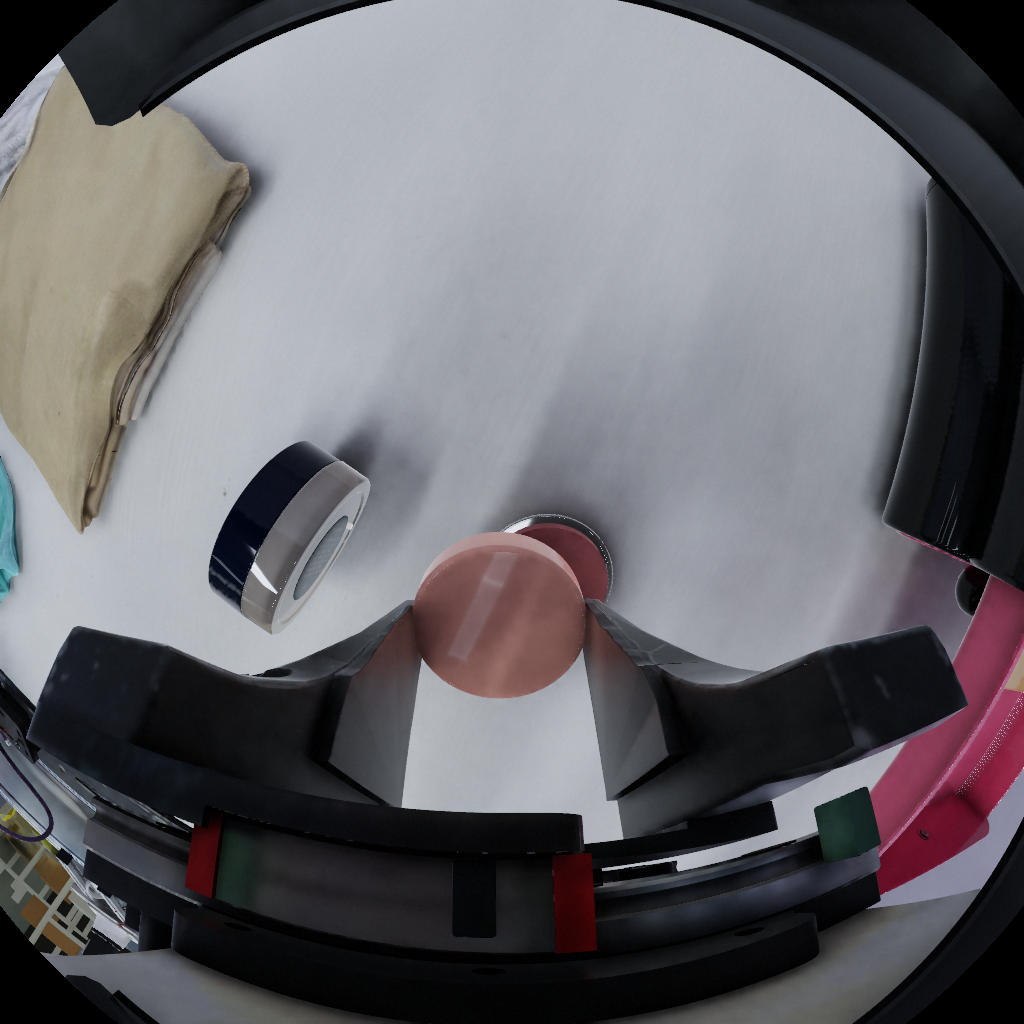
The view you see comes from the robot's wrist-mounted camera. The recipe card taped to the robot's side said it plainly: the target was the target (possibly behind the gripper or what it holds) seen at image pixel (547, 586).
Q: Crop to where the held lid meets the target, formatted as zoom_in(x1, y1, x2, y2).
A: zoom_in(380, 440, 710, 770)
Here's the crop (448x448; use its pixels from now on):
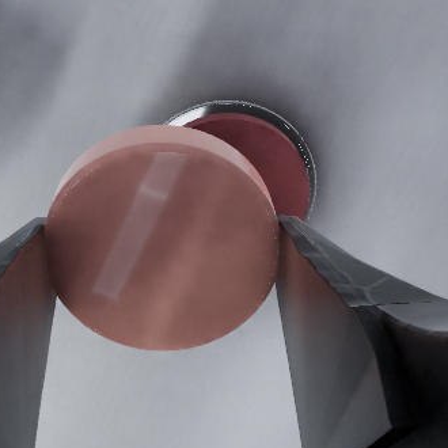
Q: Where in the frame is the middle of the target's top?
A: [227, 199]
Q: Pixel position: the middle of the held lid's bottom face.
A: [162, 232]
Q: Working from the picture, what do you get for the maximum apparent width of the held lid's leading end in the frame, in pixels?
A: 224
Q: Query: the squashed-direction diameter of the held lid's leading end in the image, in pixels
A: 198
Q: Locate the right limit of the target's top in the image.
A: [310, 192]
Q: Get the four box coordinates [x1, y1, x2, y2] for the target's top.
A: [142, 118, 309, 271]
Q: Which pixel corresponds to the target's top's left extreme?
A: [142, 205]
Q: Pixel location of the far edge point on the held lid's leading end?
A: [171, 323]
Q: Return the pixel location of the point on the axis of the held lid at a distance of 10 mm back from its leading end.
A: [161, 251]
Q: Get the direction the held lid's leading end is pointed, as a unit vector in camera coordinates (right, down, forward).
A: [-0.01, -0.25, 0.97]
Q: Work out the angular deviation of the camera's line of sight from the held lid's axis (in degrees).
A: 27
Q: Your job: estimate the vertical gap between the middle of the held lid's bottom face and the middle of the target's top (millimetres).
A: 24.3
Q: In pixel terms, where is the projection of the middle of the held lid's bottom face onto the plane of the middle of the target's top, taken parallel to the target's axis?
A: [164, 192]
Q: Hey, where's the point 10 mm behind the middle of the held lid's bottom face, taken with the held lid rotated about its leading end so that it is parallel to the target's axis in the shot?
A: [161, 251]
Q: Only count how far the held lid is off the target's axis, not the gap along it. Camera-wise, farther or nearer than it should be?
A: Nearer
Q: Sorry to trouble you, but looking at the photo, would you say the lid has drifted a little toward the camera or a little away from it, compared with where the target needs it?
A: toward
